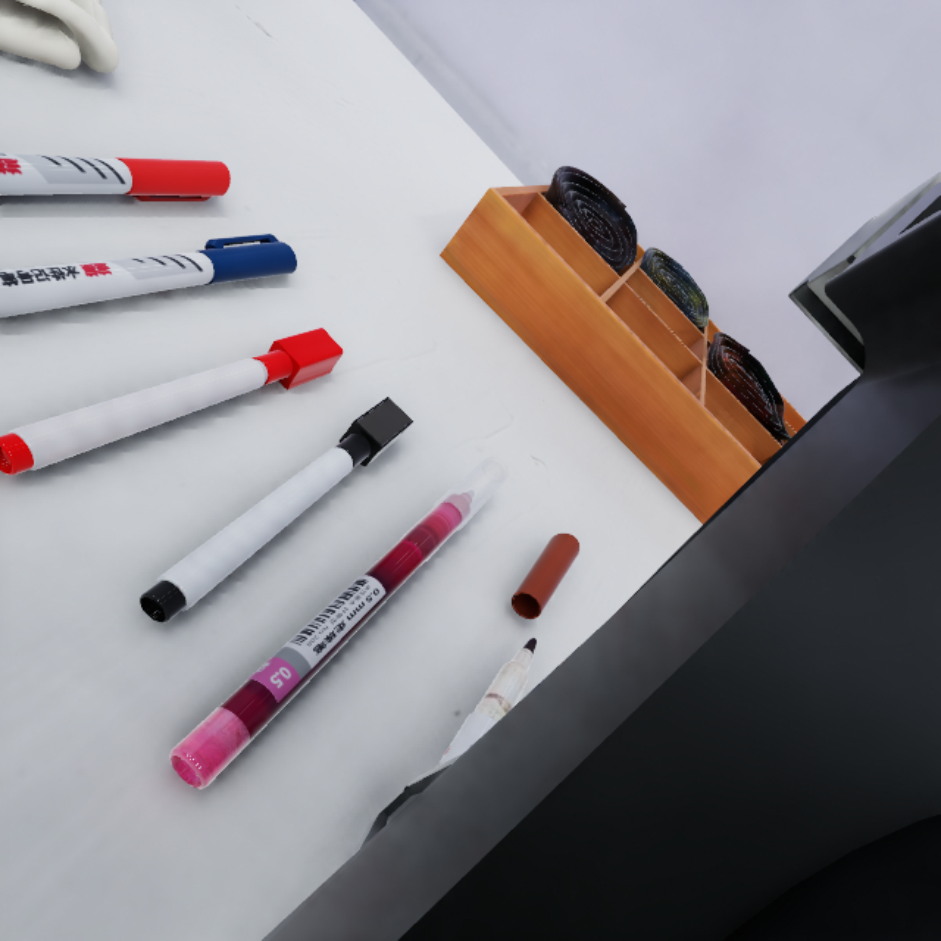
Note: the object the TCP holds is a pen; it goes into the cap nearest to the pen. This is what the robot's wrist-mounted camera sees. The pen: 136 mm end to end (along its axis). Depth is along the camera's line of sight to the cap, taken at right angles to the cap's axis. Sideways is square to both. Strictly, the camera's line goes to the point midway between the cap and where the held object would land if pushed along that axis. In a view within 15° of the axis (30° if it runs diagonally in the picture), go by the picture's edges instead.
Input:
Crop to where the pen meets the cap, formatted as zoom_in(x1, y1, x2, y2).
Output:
zoom_in(460, 550, 630, 720)
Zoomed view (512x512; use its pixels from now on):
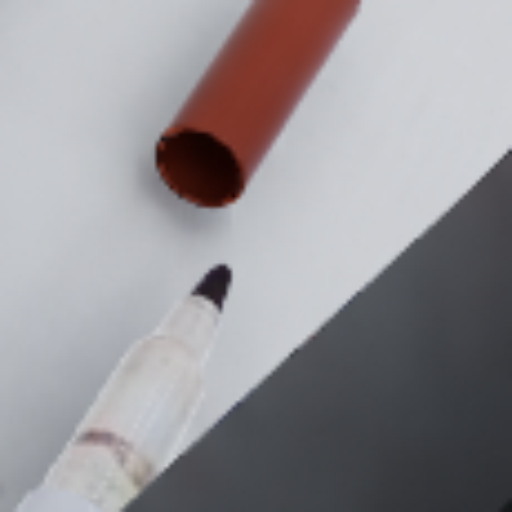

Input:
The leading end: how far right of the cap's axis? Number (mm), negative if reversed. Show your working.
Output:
Leading end at [225, 268], cap at [199, 168]
Gap along the axis ≈ 12.6 mm
Pushed straight in, it lands at [267, 197]
Its miss has a component of 73.1 px right
Scale that way ≈ 9.36 px/mm
Offset = 73.1 / 9.36 = 7.8 mm
Answer: 7.8

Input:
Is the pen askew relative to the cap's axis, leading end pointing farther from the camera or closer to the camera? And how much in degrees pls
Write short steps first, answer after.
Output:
If it were straight, the pen would be seen about 44° from end-on
It's seen about 45° from end-on
Its tail end leans 45 - 44 = 1° farther from the camera, so its leading end points closer to the camera
Answer: Closer, 1°

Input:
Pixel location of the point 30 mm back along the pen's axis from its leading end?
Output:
[104, 477]

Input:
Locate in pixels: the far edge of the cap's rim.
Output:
[183, 194]

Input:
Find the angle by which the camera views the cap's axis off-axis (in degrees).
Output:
42°

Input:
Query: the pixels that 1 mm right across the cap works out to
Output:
9.2

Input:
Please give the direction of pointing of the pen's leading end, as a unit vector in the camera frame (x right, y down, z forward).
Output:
[0.45, -0.38, 0.81]

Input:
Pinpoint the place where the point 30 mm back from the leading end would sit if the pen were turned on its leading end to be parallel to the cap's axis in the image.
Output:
[102, 476]
